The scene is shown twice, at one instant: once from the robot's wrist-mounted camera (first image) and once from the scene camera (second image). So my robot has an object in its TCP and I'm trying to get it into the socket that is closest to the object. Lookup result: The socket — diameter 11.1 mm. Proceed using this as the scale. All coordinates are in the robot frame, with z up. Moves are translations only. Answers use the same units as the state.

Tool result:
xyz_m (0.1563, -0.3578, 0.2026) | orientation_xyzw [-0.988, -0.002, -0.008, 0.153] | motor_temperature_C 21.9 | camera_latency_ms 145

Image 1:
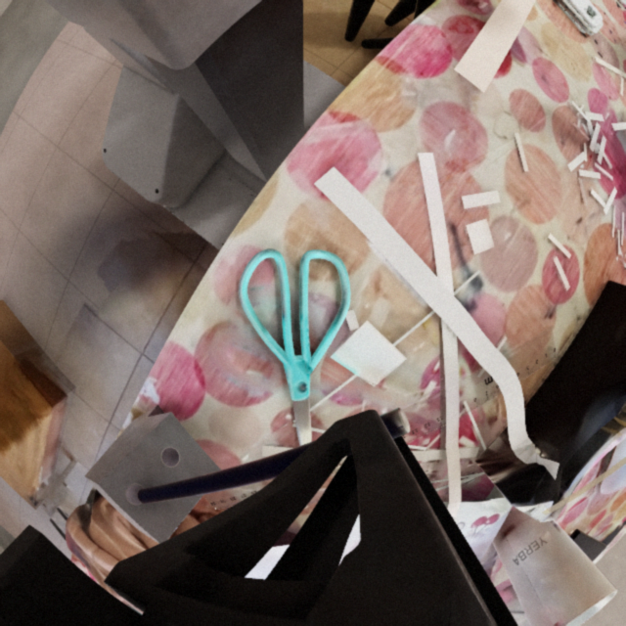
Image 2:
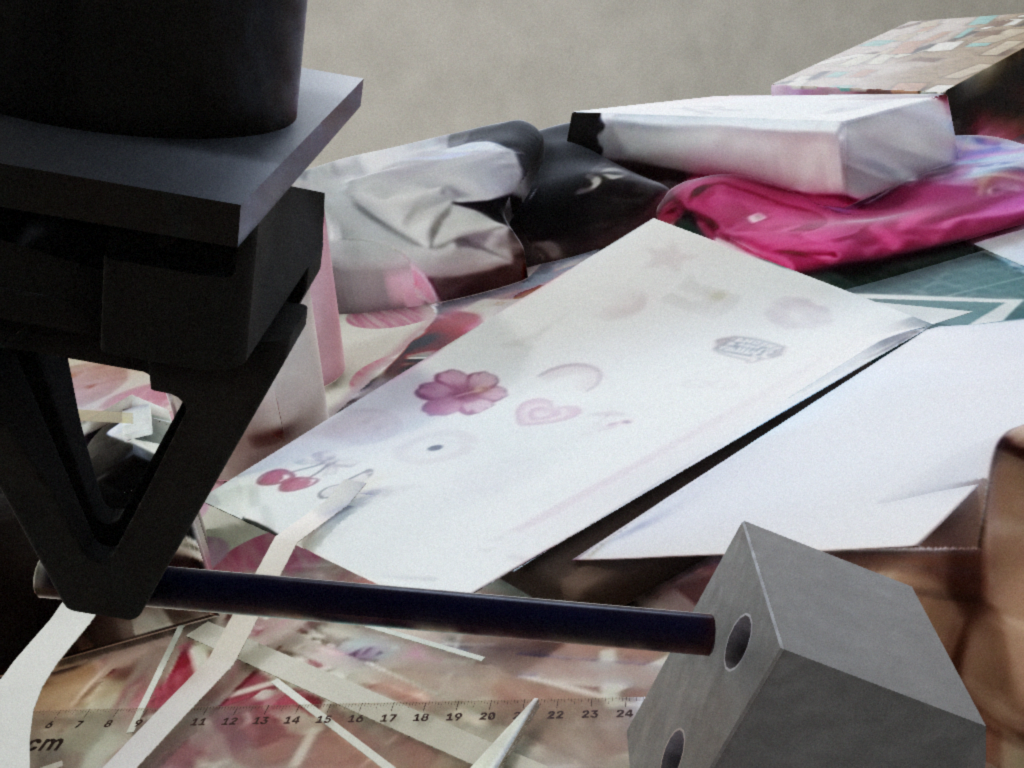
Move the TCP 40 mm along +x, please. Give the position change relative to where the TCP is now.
(0.0400, 0.0000, 0.0000)
